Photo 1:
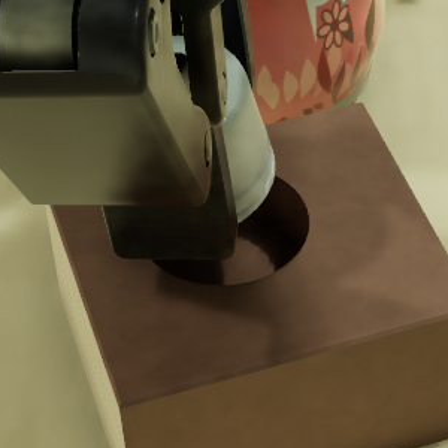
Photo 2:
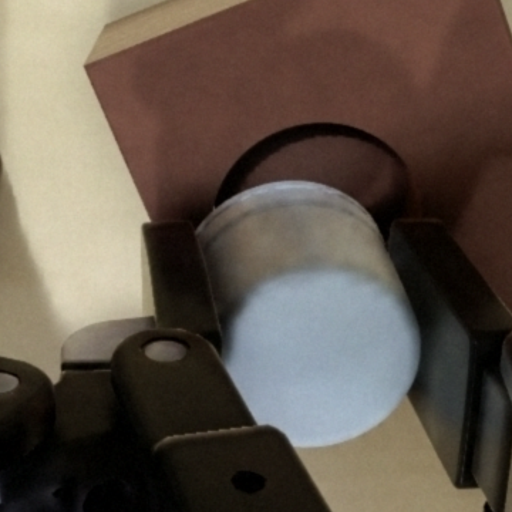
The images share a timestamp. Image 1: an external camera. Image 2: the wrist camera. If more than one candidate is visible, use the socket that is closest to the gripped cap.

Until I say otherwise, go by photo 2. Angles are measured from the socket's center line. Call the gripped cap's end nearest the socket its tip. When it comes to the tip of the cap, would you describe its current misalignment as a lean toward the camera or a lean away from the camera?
Toward
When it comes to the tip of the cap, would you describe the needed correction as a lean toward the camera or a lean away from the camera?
Away
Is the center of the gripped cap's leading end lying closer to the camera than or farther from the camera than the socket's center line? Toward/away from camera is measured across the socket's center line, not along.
farther
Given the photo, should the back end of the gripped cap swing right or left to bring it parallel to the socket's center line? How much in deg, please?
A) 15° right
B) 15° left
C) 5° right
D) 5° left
D
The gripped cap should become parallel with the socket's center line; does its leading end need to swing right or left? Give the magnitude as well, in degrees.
5° right
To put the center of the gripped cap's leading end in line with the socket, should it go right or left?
right
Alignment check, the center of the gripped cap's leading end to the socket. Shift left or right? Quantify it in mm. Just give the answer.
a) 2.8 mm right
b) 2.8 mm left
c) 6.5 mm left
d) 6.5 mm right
d
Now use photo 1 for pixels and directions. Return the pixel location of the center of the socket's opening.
x=223, y=222
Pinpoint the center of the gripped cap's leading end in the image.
x=193, y=175
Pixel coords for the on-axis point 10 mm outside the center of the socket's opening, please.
x=220, y=183
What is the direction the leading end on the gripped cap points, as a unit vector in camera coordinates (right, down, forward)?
[0.10, 0.65, 0.75]
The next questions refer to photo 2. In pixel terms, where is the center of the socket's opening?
x=315, y=220
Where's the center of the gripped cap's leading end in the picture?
x=282, y=271
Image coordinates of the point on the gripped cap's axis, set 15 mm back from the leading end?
x=299, y=323
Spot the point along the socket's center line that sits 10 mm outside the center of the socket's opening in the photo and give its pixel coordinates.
x=321, y=244
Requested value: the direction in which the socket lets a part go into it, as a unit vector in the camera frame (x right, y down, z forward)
[0.09, -0.29, 0.95]
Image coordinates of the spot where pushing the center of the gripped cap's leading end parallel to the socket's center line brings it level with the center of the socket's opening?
x=279, y=254
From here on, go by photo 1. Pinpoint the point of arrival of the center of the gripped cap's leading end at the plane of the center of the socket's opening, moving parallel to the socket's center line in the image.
x=195, y=202
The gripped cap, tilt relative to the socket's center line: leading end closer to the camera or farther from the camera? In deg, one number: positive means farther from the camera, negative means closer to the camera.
6
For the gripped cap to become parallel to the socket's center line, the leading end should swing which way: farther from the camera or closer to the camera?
closer
